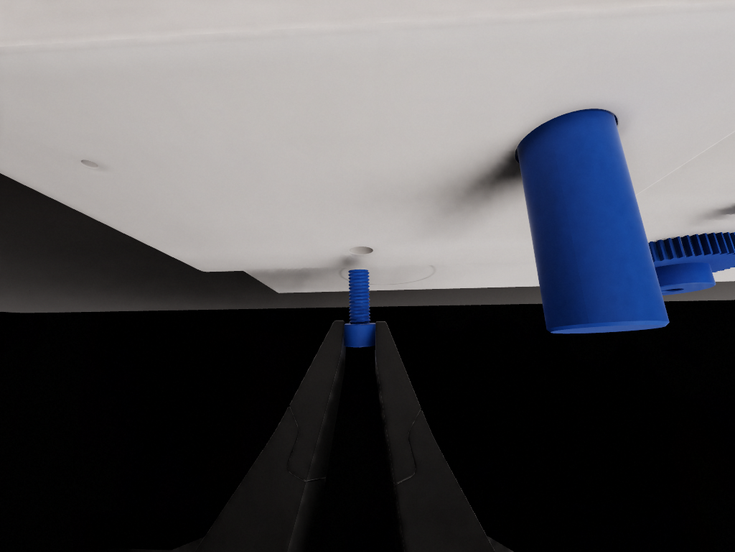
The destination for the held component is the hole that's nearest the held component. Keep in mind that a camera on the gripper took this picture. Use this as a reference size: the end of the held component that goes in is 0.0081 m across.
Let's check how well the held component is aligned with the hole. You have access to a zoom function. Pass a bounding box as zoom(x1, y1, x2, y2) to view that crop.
zoom(310, 230, 440, 360)
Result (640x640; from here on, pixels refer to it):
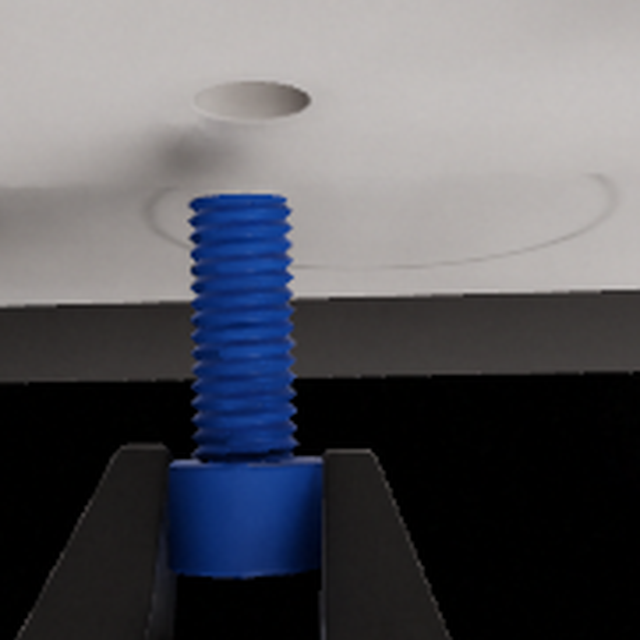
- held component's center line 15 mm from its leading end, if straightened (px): (241, 390)
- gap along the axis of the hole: 7 mm
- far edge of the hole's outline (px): (251, 122)
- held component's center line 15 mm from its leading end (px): (243, 392)
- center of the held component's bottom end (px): (240, 200)
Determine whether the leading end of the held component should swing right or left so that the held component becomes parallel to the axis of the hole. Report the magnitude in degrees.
0.5° right
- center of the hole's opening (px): (251, 103)
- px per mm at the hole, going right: 12.8
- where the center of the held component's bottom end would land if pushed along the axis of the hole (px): (239, 115)
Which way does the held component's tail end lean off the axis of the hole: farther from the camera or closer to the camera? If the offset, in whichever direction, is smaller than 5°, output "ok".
farther
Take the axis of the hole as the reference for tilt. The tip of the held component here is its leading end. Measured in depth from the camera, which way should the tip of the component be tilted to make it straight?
Away from the camera
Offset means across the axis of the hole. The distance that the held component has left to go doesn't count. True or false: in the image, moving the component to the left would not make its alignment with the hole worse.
False
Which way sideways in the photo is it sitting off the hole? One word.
left
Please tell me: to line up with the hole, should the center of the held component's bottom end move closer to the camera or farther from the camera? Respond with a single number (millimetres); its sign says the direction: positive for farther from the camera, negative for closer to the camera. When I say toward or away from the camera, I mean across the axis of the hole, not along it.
-3
